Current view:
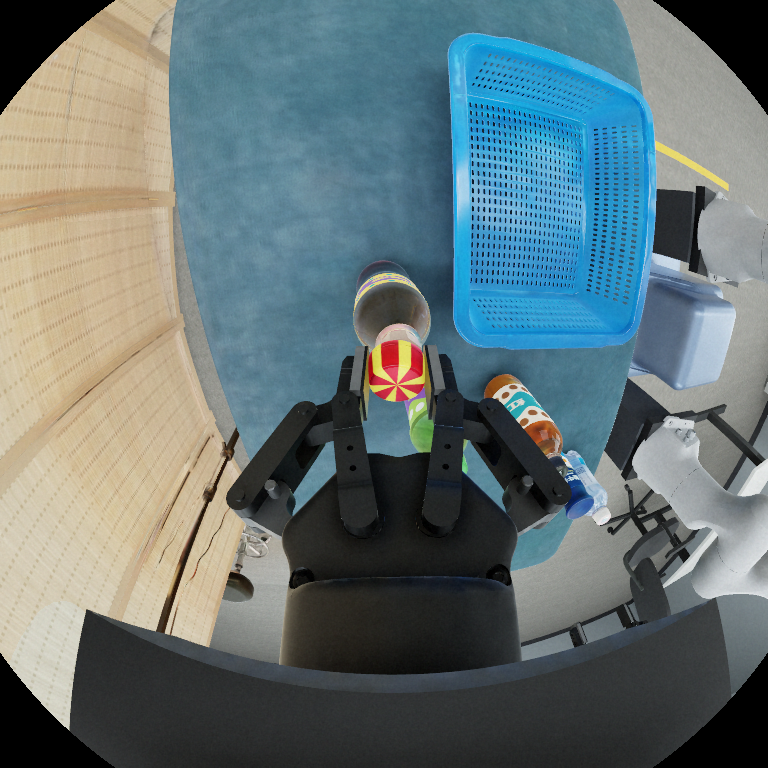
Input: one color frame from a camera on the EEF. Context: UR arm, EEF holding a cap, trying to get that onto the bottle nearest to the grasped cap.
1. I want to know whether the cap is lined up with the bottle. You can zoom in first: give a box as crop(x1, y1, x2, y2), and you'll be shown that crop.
crop(340, 290, 440, 390)
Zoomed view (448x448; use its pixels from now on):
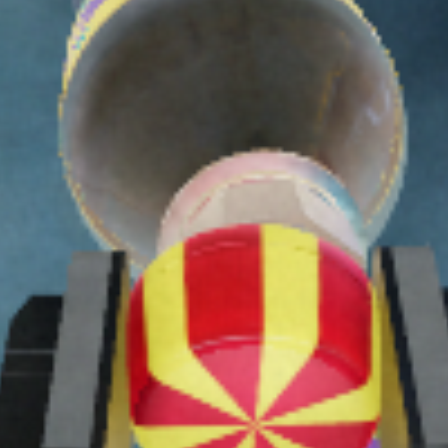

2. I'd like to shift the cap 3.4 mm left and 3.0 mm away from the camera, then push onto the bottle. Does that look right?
Not yet. That move goes the wrong way. Tilt the cap's tail end 7.4° right and 16.8° towards the camera, pivoting on its leading end. Shift the cap 3.4 mm right and 3.0 mm away from the camera. Then guide it straight on.

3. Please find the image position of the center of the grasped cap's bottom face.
x=253, y=320

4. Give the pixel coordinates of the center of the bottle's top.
x=276, y=305

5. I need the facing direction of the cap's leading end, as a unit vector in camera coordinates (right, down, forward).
[0.01, -0.73, 0.69]

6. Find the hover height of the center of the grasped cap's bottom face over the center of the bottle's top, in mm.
9.3 mm

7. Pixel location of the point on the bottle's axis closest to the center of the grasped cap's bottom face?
x=283, y=335
